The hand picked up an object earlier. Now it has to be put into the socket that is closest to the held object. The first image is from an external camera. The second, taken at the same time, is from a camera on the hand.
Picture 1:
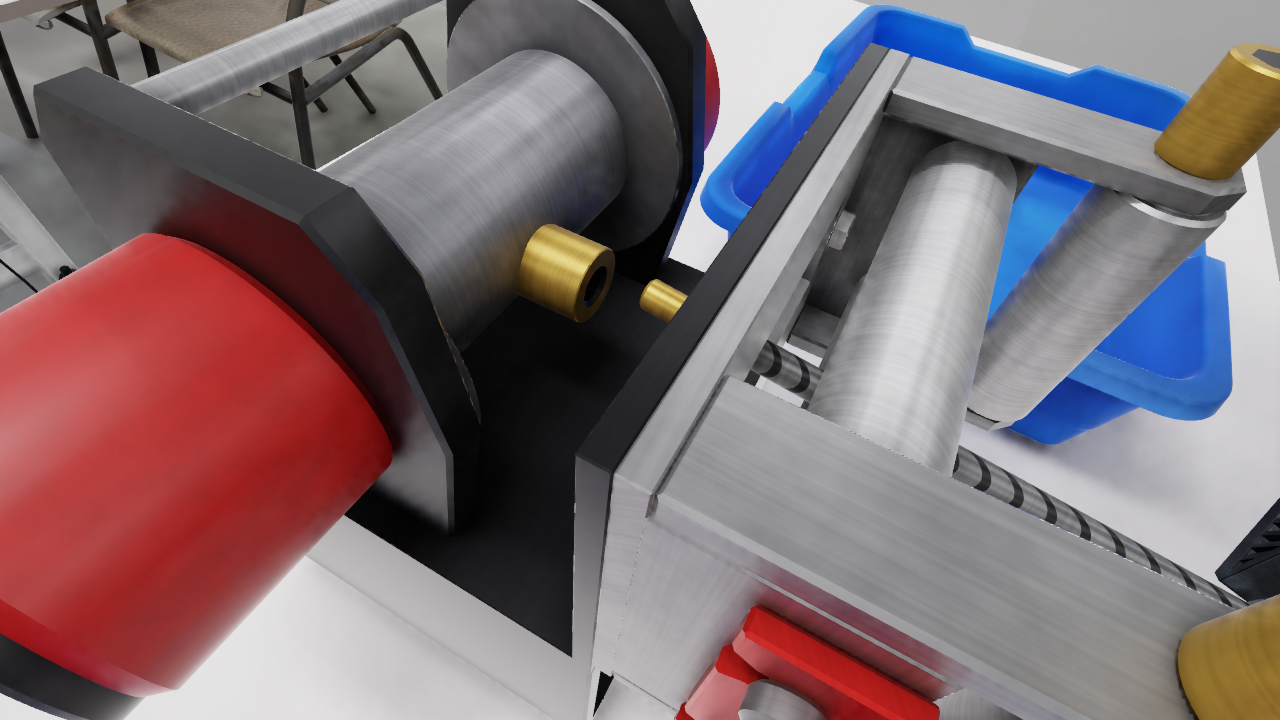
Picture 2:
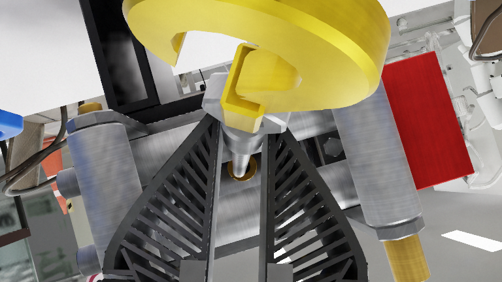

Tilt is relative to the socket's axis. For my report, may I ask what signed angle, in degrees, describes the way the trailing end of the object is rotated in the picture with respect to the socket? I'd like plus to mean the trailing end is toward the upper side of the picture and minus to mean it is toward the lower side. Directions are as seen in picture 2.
+5°
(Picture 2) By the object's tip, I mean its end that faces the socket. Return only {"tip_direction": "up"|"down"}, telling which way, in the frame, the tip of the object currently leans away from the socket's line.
{"tip_direction": "down"}
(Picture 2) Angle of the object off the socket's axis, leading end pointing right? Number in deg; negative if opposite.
-1
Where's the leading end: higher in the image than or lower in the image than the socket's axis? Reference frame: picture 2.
Lower
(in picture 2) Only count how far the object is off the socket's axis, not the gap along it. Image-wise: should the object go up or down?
Up
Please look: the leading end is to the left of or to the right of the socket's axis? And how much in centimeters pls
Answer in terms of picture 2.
Left, 0.20 cm
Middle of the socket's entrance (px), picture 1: [595, 286]
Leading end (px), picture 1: [646, 292]
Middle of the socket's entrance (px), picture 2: [242, 166]
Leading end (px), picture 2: [239, 171]
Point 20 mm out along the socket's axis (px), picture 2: [242, 166]
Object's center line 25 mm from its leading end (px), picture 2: [239, 167]
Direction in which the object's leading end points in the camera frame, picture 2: [-0.04, 0.15, 0.99]
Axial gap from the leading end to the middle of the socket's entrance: 1.26 cm
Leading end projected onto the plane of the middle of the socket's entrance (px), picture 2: [239, 171]
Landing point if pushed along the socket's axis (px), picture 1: [602, 271]
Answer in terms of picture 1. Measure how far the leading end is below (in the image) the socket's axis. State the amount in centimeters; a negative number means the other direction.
-0.39
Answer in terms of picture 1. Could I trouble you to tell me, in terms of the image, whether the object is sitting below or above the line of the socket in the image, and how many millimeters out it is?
Above, 3.9 mm
